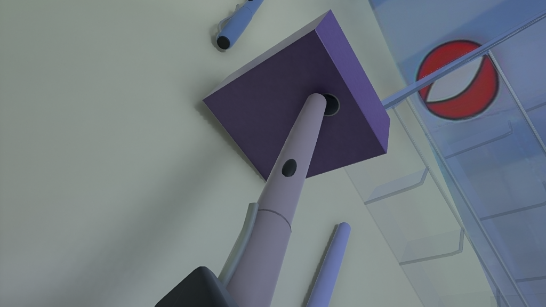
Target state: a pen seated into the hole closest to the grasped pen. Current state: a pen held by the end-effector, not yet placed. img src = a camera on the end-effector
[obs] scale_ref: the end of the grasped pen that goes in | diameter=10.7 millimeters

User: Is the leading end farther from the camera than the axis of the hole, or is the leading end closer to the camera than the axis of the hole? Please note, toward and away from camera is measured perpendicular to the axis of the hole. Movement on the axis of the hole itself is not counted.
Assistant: Closer
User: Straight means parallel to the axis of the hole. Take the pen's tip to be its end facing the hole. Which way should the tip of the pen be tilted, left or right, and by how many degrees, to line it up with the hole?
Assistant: Right, 2 degrees
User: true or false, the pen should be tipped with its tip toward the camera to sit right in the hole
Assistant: true
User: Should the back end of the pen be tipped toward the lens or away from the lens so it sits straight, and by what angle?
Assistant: Away from the lens, 4°
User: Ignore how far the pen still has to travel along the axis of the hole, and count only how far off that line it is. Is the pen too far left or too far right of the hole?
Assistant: left
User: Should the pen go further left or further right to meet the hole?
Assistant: right
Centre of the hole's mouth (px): [326, 104]
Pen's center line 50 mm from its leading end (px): [295, 157]
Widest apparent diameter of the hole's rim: 23 px
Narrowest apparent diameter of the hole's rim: 21 px
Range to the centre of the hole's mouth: 16.4 cm
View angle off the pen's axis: 26 deg
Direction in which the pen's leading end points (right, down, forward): [0.27, -0.56, 0.79]
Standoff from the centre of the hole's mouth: 2.9 mm
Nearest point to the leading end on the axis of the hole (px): [325, 107]
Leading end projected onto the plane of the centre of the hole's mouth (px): [318, 98]
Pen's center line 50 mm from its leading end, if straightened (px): [287, 161]
